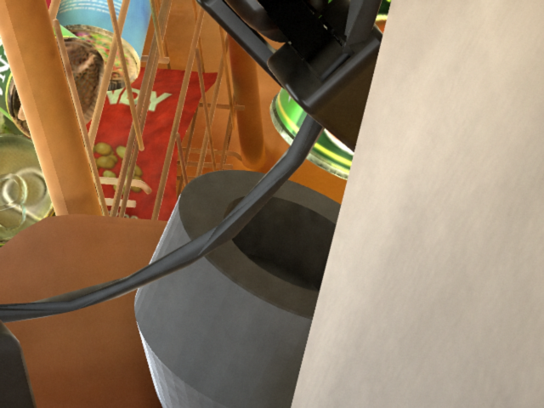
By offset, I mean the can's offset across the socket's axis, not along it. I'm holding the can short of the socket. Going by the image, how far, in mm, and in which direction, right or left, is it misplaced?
1.4 mm, left
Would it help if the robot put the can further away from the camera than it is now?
Yes
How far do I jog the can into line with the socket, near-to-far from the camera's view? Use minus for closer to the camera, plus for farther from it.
+2.3 mm
